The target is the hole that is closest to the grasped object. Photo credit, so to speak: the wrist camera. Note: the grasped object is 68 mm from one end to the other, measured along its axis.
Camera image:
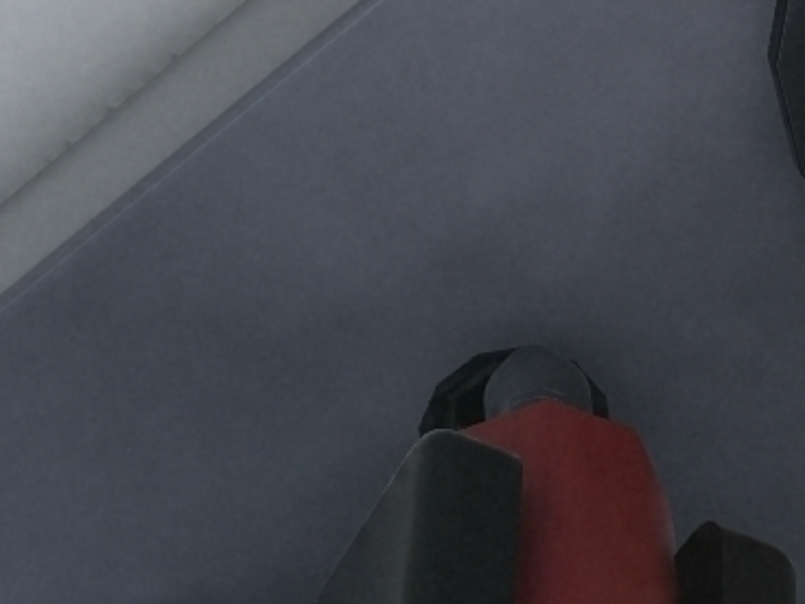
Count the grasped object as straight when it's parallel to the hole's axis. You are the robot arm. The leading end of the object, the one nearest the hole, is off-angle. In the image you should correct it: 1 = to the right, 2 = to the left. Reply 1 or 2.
2
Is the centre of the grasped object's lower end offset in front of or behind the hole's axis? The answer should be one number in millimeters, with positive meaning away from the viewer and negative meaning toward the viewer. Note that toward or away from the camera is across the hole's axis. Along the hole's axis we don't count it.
-6.5
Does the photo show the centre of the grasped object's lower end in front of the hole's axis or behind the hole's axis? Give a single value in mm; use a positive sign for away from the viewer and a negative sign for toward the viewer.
-6.5
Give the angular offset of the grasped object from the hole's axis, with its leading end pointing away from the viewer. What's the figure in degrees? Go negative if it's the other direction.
-7
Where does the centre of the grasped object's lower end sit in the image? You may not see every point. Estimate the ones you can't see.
[535, 370]
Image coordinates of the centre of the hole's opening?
[515, 435]
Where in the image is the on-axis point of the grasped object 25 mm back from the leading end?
[549, 558]
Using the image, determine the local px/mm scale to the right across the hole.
12.7
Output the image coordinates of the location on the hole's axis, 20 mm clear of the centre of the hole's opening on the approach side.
[541, 553]
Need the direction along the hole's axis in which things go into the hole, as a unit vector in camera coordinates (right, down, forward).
[-0.01, -0.40, 0.92]
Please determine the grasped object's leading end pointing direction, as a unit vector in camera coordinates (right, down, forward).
[0.04, -0.52, 0.86]
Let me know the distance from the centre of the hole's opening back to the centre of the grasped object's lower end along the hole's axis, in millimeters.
3.1 mm
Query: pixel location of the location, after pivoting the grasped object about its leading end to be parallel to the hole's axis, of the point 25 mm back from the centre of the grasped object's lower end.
[572, 517]
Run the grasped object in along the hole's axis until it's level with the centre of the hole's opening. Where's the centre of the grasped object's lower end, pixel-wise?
[531, 355]
